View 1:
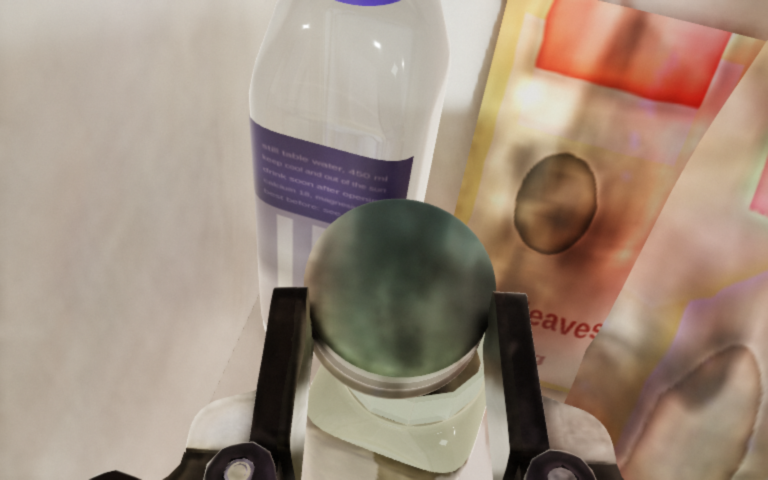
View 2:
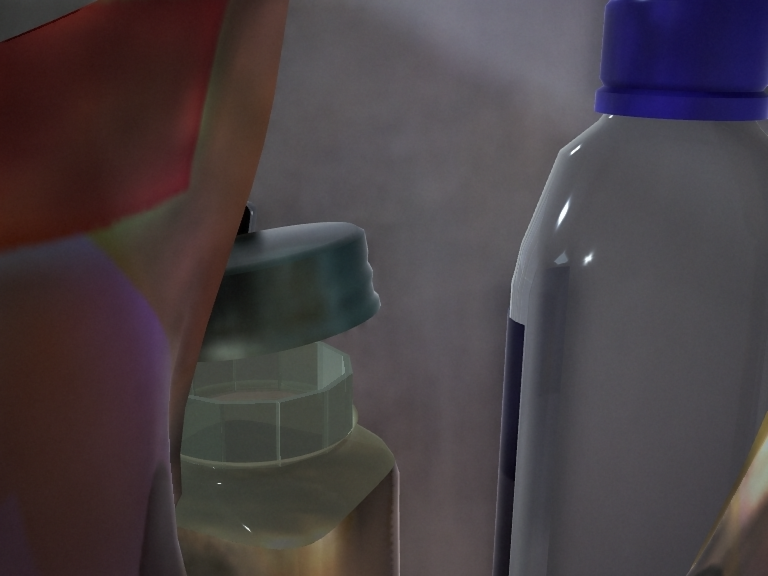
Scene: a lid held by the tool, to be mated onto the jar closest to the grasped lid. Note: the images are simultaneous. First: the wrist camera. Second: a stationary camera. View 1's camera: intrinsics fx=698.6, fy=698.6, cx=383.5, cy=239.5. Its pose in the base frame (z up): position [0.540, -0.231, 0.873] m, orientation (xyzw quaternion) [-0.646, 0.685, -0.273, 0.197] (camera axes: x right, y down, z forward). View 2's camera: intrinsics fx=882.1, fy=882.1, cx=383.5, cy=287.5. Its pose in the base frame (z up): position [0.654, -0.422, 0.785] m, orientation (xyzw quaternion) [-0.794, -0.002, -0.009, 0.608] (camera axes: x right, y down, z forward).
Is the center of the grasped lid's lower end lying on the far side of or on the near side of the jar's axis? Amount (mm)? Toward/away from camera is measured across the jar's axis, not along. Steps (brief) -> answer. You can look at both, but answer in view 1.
View 1: leading end at (394, 308), jar at (417, 330)
View 2: leading end at (270, 324), jar at (253, 365)
Let g be the gap along the axis, d the offset away from view 1's camera, and s the offset to the right in view 1
s ≈ -6.7 mm
In view 1 it looks 3.9 mm out along the axis: 0.54 g + 0.84 d + 0.03 s = 3.9
In view 2 it looks 8.0 mm out along the axis: 0.94 g - 0.14 d - 0.31 s = 8.0
Solving: g = 6.4 mm, d = 0.8 mm
Answer: Far side, 0.8 mm

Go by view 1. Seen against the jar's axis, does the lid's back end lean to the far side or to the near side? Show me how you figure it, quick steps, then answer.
Leading end at (394, 308)
10 mm back along its center line: (397, 291)
If it were straight, that would be at (398, 284)
The difference has a component of 6.8 px to the near side
At about 3.51 px/mm, that's 6.8 / 3.51 = 1.9 mm
Its back end leans asin(1.9 / 10) = 11° that way, so its leading end points to the far side
Answer: Near side

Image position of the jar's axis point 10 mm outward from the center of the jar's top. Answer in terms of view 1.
(422, 308)

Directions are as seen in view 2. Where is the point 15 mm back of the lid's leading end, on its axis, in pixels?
(254, 251)

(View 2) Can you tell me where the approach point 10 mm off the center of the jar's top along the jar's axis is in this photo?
(252, 316)

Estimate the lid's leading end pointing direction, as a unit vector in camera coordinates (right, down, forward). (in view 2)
[0.17, 0.96, 0.22]

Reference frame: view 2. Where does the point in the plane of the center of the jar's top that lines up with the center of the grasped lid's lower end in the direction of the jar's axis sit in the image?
(270, 355)

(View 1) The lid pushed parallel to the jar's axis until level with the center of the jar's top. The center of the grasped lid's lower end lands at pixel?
(391, 322)
